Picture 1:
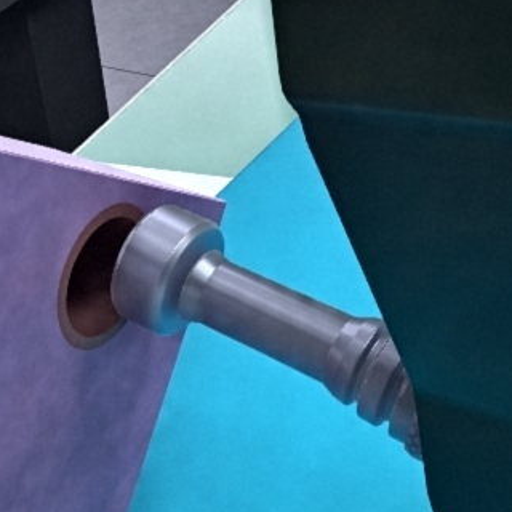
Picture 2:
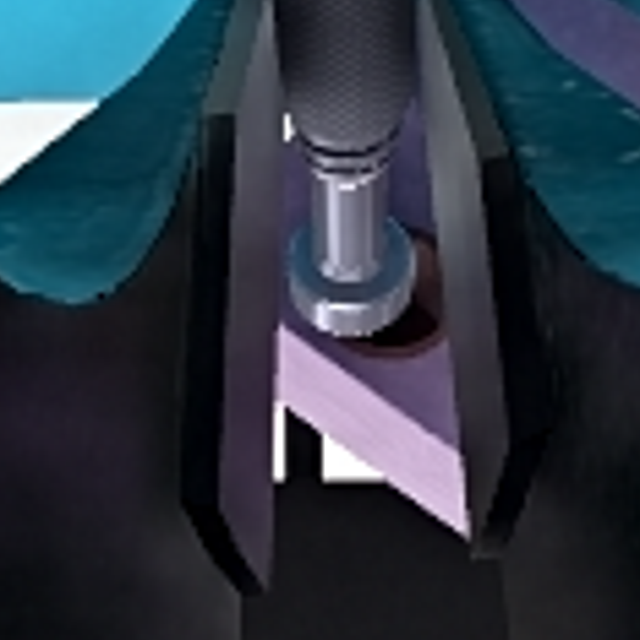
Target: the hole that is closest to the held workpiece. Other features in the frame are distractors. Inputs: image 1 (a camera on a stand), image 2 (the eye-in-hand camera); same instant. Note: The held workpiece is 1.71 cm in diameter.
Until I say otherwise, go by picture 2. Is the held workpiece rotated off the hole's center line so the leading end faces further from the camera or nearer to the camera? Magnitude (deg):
Nearer, 6.8°
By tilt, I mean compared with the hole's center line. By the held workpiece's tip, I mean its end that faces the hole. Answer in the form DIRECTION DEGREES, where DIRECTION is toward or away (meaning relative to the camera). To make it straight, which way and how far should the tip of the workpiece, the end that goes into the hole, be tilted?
away 6.8
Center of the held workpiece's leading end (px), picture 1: (144, 259)
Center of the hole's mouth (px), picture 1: (106, 278)
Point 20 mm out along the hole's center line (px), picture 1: (226, 323)
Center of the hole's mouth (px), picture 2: (390, 290)
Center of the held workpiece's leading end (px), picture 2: (351, 285)
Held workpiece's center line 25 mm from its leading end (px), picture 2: (348, 184)
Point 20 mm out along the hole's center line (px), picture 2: (393, 228)
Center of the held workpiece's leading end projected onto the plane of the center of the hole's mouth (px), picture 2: (351, 292)
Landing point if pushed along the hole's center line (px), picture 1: (130, 254)
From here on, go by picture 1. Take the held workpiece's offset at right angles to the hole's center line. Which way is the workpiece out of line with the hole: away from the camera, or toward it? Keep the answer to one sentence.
It is out of line away from the camera.
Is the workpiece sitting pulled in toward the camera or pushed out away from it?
Pushed out away from the camera, 3.7 mm.
